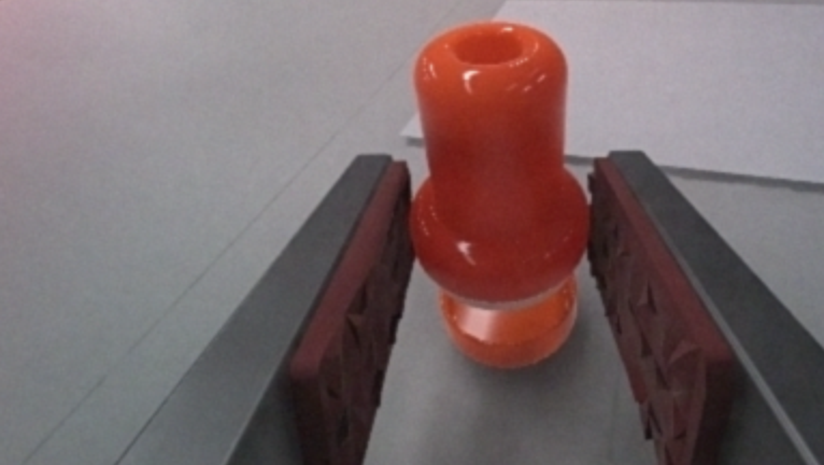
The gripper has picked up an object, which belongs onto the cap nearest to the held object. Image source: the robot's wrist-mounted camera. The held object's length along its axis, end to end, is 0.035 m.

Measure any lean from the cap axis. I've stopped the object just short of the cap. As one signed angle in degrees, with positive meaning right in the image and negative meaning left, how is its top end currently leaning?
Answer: 2.9°
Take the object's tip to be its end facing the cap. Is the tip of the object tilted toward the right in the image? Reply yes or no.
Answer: no
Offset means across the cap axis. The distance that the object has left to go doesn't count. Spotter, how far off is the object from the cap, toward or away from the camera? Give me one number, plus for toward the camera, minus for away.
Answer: +5.7 mm
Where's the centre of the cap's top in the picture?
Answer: (507, 283)
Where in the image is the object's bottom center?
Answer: (502, 253)
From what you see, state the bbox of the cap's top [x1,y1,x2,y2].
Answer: [438, 232, 576, 347]
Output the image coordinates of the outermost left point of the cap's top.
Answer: (438, 294)
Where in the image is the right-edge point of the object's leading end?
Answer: (571, 245)
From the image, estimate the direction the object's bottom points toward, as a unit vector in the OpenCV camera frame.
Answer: [0.04, 0.78, 0.63]
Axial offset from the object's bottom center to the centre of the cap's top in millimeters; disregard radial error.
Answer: 14.9 mm
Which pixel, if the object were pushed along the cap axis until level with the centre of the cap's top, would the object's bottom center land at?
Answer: (510, 310)
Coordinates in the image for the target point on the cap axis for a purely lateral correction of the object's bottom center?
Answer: (499, 227)
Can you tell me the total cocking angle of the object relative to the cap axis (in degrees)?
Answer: 3.3 degrees
